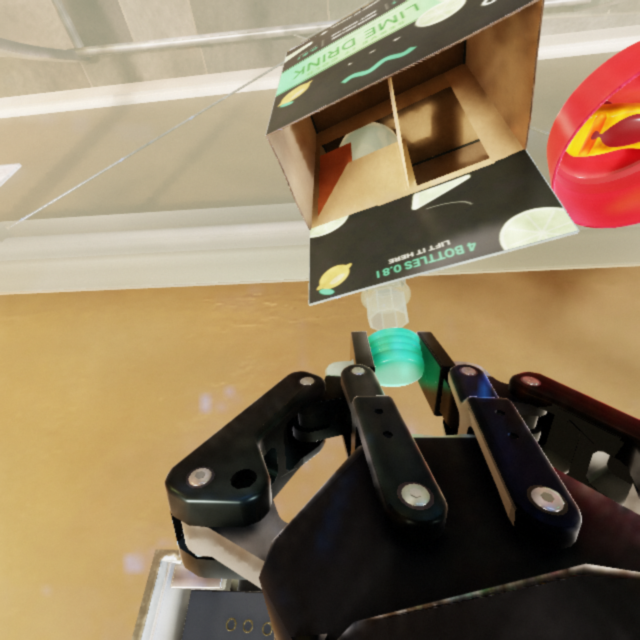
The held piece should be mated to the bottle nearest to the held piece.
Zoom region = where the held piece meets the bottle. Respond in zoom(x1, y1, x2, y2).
zoom(310, 280, 440, 410)
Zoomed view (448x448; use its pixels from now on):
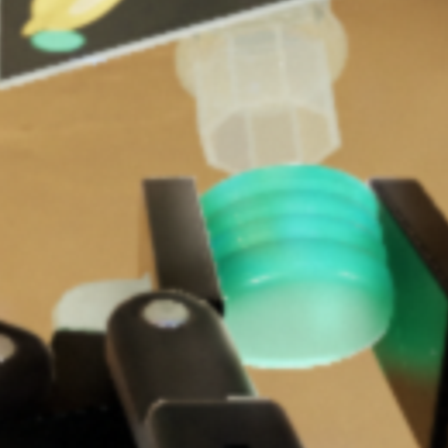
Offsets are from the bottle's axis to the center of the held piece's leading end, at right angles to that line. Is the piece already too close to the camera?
Yes
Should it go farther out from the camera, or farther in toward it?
Farther out from the camera, 1.5 mm.
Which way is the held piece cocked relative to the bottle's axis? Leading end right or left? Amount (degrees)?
1 degree left
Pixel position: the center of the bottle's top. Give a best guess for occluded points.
(270, 139)
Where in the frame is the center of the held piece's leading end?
(280, 216)
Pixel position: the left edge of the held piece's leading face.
(184, 227)
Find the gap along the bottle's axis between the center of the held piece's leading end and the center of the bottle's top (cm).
1.42
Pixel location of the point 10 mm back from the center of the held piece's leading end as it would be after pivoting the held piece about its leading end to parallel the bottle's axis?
(288, 280)
